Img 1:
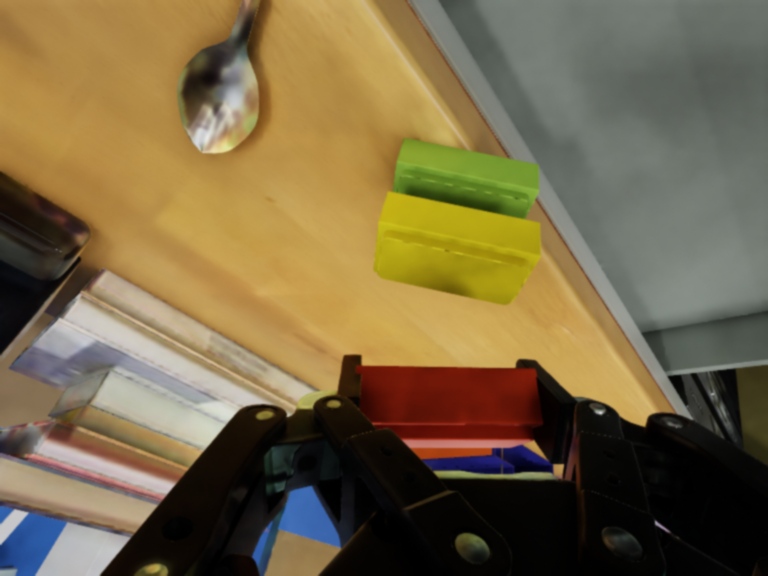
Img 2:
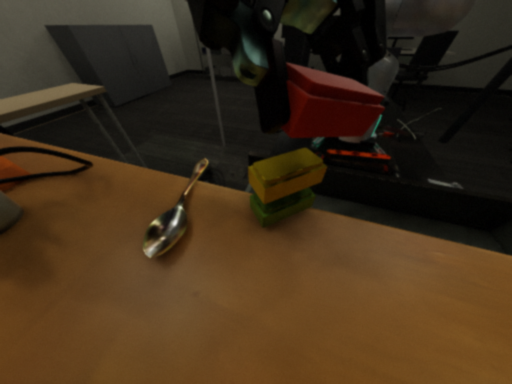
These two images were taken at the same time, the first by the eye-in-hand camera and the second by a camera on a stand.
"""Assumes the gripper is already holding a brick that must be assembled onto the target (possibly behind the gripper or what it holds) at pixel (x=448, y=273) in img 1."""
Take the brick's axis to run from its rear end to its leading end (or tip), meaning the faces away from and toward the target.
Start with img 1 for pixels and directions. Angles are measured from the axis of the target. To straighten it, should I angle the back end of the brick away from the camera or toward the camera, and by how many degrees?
Toward the camera, 11 degrees

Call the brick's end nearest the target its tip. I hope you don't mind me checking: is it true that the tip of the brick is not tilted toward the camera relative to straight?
No

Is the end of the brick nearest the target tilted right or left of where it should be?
left

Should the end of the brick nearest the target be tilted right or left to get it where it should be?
right

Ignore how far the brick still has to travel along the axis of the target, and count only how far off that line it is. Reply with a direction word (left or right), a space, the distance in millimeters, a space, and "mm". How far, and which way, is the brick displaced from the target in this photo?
right 1.8 mm

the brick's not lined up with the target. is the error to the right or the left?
to the right

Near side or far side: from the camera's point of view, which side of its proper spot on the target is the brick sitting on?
Far side

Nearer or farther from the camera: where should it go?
nearer

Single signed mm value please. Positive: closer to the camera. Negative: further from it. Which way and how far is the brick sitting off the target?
-15.6
